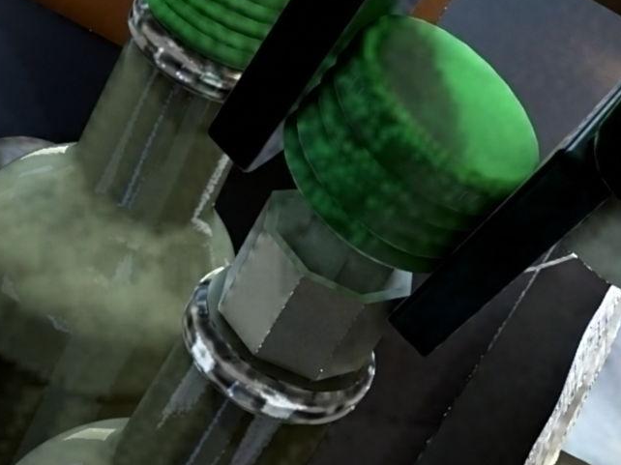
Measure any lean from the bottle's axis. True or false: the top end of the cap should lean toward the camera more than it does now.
False
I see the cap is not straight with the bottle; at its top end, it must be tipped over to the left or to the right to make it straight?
It must be tipped to the left.
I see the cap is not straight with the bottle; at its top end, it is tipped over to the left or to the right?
It is tipped to the right.
